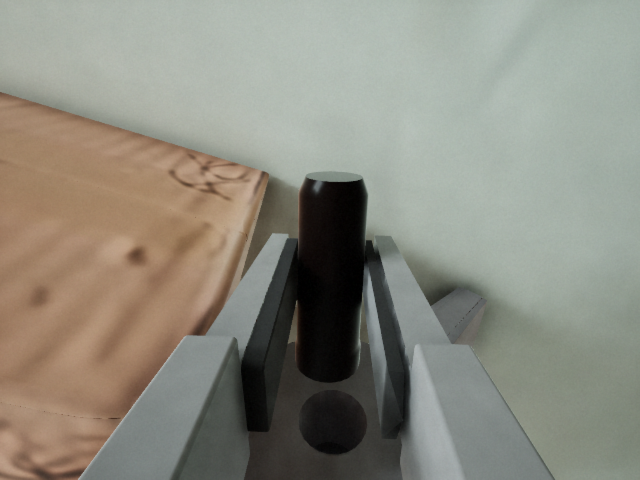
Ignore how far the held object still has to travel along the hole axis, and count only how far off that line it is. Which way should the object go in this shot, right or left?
It should go right.
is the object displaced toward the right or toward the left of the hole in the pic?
toward the left
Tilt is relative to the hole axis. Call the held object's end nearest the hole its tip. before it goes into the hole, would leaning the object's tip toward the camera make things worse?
yes
